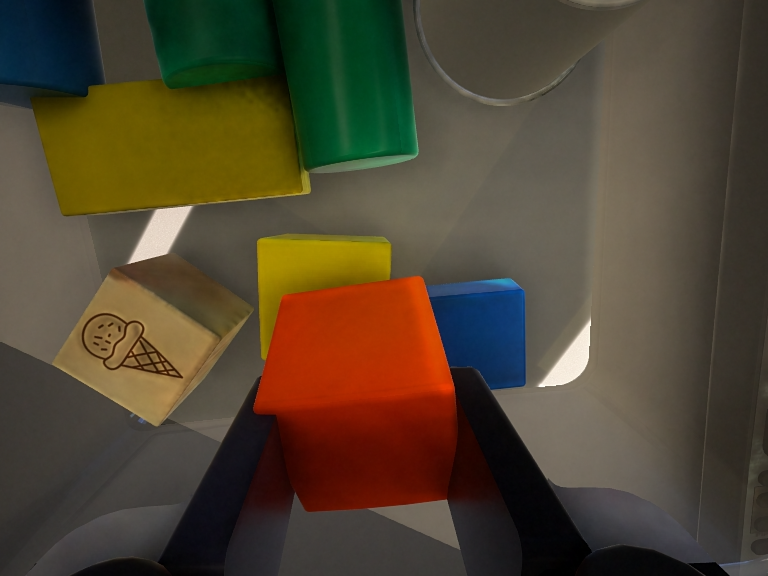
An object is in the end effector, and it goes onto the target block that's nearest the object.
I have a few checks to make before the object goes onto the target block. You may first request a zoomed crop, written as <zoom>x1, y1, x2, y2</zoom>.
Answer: <zoom>170, 220, 510, 560</zoom>
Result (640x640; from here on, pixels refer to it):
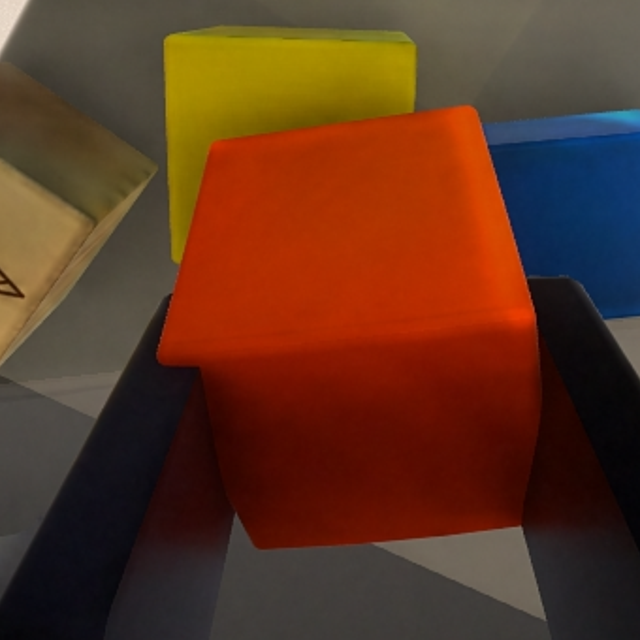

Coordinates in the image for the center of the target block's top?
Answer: (289, 159)

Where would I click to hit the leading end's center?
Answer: (366, 225)

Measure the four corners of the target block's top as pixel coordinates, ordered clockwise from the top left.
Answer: (160, 34), (418, 44), (406, 274), (166, 268)

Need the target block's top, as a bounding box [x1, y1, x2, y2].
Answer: [160, 34, 418, 274]

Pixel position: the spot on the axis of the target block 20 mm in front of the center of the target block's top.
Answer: (265, 212)

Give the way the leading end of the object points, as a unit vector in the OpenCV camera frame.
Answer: [-0.03, -0.55, 0.83]

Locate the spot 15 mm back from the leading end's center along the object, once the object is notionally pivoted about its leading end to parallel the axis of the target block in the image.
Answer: (364, 279)

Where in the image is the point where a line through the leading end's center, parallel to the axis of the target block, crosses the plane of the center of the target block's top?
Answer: (366, 205)

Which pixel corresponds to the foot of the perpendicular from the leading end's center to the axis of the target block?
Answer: (281, 175)

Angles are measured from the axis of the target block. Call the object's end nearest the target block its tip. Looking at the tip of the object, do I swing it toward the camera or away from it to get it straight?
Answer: Away

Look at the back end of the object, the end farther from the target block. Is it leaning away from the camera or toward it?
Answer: Away

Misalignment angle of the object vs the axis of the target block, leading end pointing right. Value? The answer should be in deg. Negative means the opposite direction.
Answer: -4

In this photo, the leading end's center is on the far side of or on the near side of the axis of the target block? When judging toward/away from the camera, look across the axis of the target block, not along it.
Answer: Far side

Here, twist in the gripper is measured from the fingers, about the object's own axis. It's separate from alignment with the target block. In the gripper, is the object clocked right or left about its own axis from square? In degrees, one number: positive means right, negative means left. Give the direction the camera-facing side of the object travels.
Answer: -10

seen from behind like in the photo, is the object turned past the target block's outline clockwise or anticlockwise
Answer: anticlockwise
